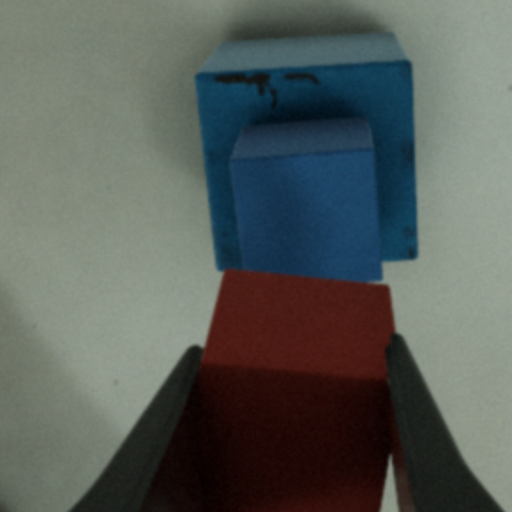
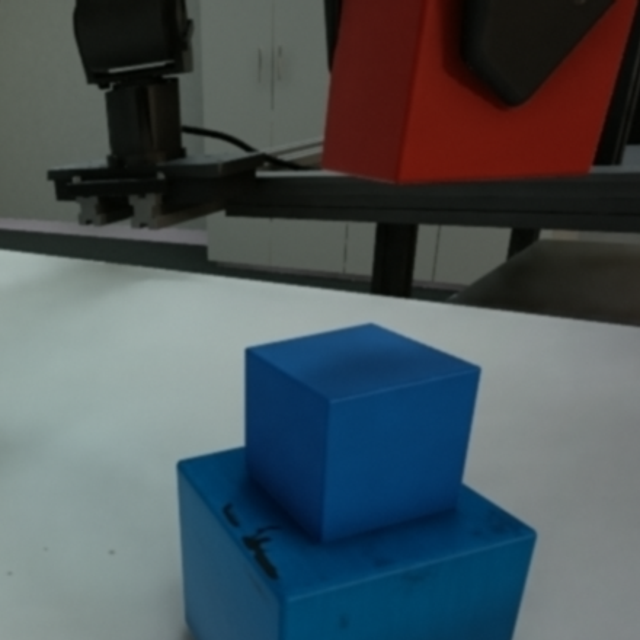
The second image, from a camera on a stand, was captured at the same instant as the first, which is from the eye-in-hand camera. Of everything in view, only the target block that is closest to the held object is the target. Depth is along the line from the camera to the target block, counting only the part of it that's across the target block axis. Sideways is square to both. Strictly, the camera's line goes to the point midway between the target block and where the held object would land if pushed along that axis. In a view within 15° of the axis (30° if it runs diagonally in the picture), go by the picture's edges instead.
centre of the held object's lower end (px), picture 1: (299, 347)
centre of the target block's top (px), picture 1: (308, 222)
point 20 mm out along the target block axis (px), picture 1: (305, 260)
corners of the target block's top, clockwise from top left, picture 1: (228, 159), (375, 148), (384, 283), (244, 293)
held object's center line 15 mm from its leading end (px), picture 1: (295, 399)
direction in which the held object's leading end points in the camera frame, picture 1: [-0.01, -0.38, 0.93]
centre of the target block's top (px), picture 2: (353, 355)
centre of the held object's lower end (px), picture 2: (439, 172)
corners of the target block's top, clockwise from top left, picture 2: (242, 346), (372, 319), (485, 365), (327, 401)
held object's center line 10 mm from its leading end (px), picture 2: (451, 104)
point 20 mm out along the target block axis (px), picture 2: (361, 245)
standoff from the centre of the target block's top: 30.2 mm
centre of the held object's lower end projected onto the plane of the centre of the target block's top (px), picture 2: (418, 346)
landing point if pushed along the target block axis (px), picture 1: (304, 277)
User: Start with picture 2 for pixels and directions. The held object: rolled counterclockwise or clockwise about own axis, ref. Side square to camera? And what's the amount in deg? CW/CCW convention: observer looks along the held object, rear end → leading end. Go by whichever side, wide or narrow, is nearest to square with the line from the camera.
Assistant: counterclockwise, 31 deg
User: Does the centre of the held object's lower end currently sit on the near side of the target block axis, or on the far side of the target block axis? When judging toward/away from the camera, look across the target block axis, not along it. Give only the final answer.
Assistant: far side
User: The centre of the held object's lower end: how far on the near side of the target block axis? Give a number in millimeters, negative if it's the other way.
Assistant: -6.1
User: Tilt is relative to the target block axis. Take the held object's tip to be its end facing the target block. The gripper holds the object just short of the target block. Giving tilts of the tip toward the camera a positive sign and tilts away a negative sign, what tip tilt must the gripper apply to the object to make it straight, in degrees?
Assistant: -2°
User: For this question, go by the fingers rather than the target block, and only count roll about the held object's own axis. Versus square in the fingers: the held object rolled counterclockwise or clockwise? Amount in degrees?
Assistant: clockwise, 10 deg
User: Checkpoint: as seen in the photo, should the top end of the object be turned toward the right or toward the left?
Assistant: left
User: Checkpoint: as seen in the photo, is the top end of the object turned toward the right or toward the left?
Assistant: right
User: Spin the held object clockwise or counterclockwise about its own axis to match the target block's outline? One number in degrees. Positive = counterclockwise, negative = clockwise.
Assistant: 11
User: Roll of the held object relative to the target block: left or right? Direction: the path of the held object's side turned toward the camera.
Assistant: left
